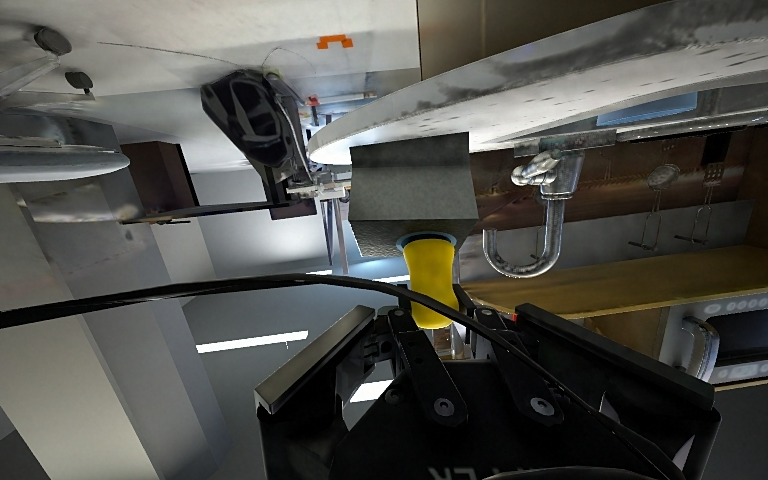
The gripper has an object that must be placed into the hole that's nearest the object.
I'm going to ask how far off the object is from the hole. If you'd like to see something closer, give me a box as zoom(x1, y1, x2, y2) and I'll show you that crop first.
zoom(360, 200, 520, 360)
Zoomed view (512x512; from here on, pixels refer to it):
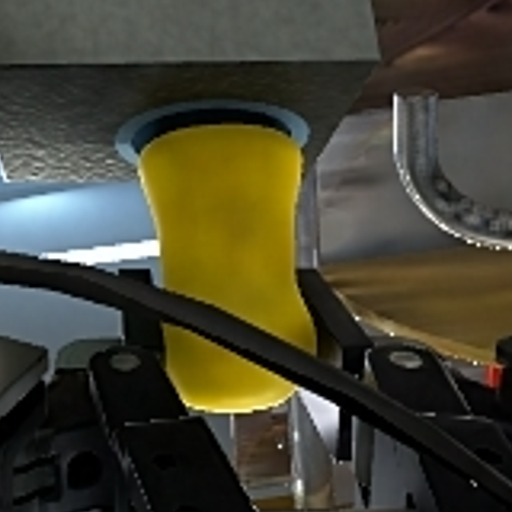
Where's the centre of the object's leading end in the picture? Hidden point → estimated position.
(217, 148)
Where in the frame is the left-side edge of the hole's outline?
(130, 146)
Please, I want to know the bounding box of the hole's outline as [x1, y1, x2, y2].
[131, 108, 290, 170]
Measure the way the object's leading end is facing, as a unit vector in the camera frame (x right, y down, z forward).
[0.00, -0.94, 0.35]
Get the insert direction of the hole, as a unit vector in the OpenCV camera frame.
[0.01, -0.91, 0.41]
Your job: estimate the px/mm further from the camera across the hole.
1.8
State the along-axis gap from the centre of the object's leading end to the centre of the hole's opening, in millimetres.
3.2
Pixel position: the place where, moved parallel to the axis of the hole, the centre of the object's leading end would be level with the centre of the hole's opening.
(216, 134)
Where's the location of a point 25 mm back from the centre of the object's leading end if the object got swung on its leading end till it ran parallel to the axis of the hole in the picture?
(225, 265)
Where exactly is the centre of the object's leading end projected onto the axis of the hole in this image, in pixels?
(210, 155)
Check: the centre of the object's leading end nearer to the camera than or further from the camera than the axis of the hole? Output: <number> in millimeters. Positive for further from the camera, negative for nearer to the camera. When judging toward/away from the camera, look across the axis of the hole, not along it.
-3.7
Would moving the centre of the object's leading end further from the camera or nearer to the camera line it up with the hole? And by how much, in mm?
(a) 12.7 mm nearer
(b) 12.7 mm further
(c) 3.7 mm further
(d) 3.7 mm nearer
c
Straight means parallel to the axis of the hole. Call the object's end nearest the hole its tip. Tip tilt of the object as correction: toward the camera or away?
As correction, the tip should be tilted 4° away from the camera.
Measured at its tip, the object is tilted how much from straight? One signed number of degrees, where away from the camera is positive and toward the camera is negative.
-4°
